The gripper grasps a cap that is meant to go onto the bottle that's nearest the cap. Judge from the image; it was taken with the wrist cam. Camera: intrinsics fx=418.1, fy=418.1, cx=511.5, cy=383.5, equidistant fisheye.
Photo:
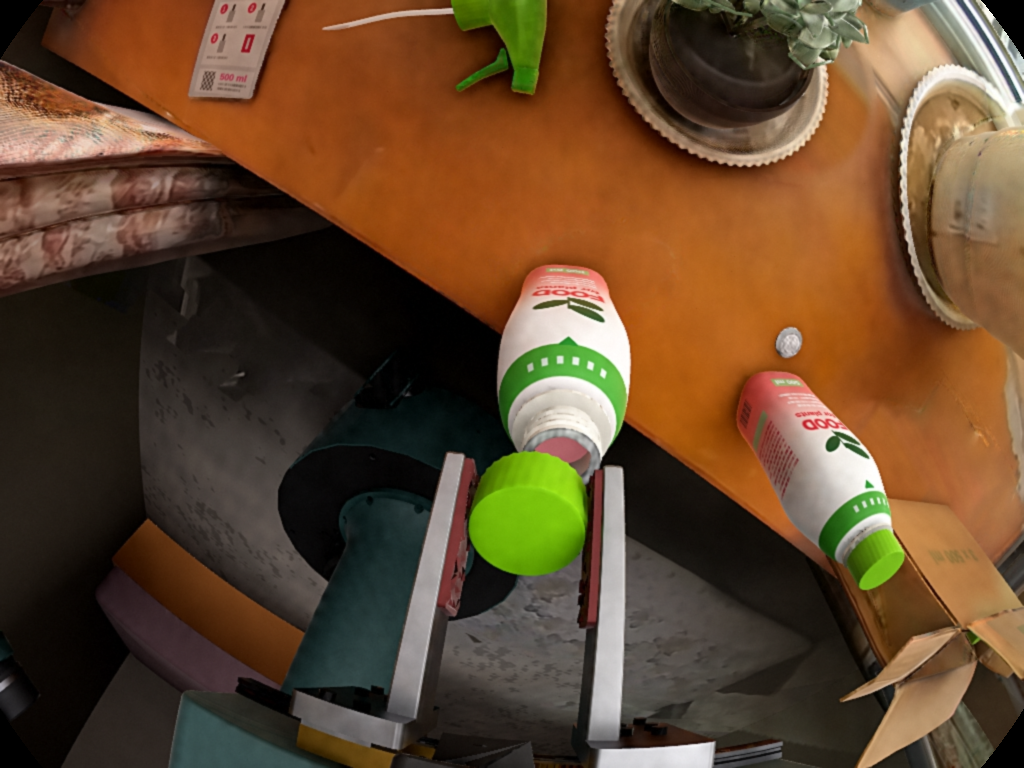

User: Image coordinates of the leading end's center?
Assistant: (531, 499)
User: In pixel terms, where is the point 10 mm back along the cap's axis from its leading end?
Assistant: (528, 520)
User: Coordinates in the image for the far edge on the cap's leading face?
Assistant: (528, 541)
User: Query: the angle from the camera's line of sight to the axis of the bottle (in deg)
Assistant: 37.0
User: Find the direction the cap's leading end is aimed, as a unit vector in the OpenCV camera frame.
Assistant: [0.13, -0.32, 0.94]
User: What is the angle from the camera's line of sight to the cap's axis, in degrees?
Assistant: 34.8
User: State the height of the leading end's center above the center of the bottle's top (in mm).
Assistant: 17
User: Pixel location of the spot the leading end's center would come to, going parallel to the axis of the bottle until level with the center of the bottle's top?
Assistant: (536, 463)
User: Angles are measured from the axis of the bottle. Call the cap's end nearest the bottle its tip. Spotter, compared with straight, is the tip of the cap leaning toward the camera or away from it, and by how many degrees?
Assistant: Away from the camera, 7.7°
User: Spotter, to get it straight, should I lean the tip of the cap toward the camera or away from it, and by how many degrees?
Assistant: Toward the camera, 7.7°
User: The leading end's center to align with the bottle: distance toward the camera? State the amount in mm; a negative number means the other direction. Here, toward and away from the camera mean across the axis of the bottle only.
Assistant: 1
